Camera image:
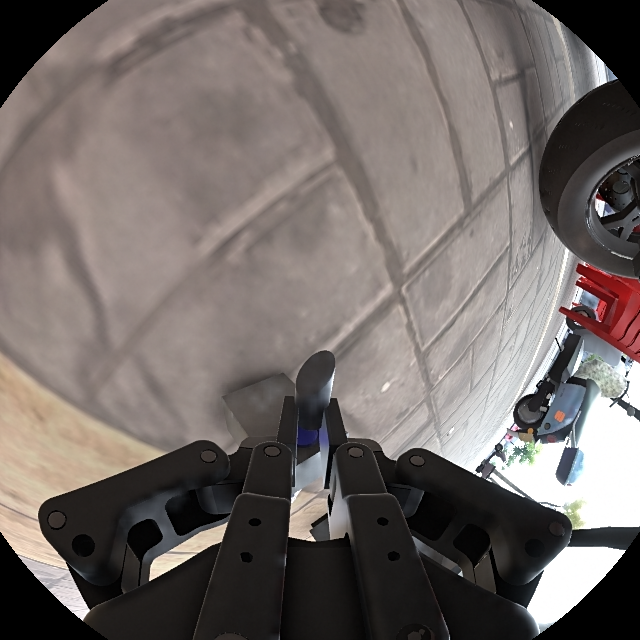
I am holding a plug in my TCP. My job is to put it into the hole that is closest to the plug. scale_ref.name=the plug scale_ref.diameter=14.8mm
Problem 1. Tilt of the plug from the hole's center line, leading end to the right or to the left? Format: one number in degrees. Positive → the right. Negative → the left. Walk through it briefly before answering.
Leading end at (309, 420)
30 mm back along its center line: (314, 371)
If it were straight, that would be at (315, 371)
The difference has a component of 0.7 px to the left
At about 2.57 px/mm, that's 0.7 / 2.57 = 0.3 mm
Its back end leans asin(0.3 / 30) = 1° that way, so its leading end points to the right
Answer: 1
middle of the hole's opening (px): (302, 432)
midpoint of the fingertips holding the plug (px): (309, 415)
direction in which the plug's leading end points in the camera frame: [-0.09, 0.88, 0.47]
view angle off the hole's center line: 37°
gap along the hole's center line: 12.1 mm
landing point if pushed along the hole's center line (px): (307, 436)
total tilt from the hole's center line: 1°
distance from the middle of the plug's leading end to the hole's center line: 3.6 mm
